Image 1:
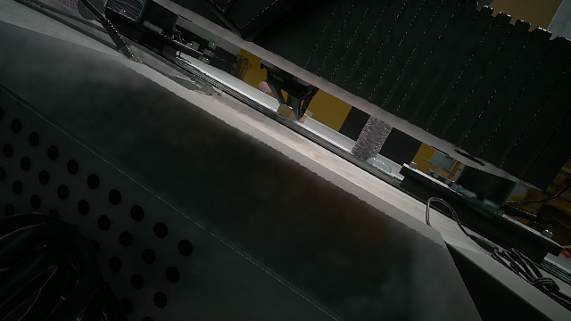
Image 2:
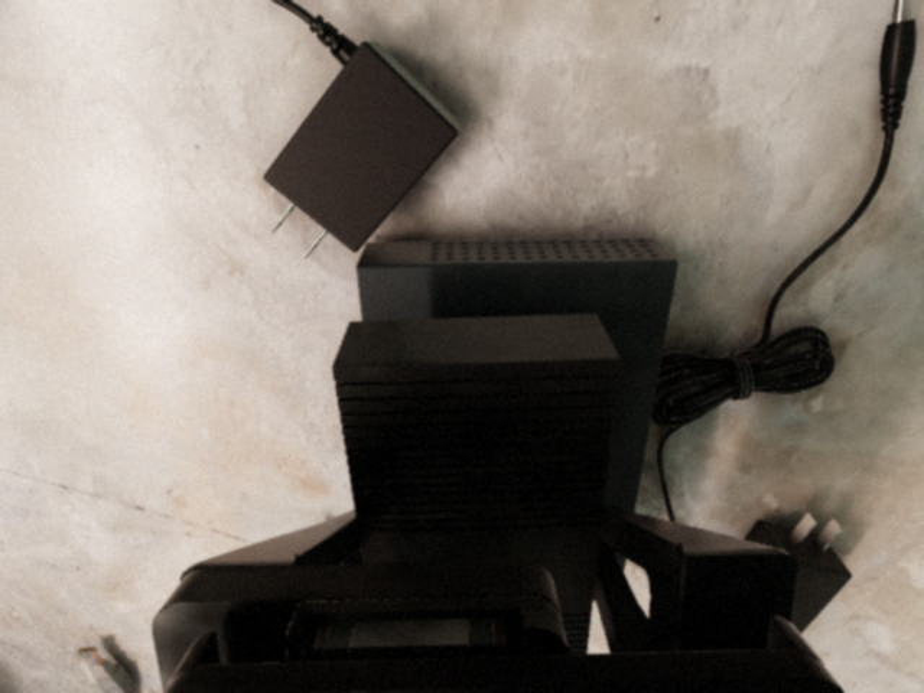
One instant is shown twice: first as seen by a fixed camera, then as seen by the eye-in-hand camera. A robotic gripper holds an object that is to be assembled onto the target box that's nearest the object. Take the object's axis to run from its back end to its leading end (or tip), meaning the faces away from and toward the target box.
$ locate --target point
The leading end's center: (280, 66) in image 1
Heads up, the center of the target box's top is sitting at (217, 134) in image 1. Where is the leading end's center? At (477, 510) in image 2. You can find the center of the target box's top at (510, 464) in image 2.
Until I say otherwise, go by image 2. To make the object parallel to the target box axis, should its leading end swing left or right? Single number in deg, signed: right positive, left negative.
0.3
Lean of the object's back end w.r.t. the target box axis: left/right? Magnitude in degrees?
right, 0.3°
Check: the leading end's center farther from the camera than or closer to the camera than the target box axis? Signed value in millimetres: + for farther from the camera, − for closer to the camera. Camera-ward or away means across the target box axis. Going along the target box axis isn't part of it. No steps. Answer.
-4.6
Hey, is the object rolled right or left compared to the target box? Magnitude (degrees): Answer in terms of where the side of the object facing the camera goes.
left, 1.0°
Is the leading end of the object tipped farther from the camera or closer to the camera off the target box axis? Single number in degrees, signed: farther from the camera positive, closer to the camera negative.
0.7
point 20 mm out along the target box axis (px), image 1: (245, 74)
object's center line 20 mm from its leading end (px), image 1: (309, 7)
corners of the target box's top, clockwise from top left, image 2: (354, 265), (680, 261), (619, 602), (391, 606)
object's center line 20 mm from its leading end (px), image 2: (479, 558)
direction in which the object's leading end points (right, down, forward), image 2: [-0.01, -0.46, 0.89]
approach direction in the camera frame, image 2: [-0.01, -0.47, 0.88]
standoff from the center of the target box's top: 27.3 mm
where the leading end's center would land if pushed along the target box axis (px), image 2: (475, 456)
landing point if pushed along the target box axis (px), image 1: (244, 140)
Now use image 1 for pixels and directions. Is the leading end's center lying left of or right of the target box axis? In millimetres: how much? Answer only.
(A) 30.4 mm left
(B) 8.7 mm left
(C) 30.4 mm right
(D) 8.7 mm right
D
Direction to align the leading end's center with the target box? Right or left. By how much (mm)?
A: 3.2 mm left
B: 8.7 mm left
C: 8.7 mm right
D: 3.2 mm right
B
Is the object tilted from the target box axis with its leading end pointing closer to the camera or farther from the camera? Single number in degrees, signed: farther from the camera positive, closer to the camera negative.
0.5
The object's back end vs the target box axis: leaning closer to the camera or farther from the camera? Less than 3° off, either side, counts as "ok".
ok
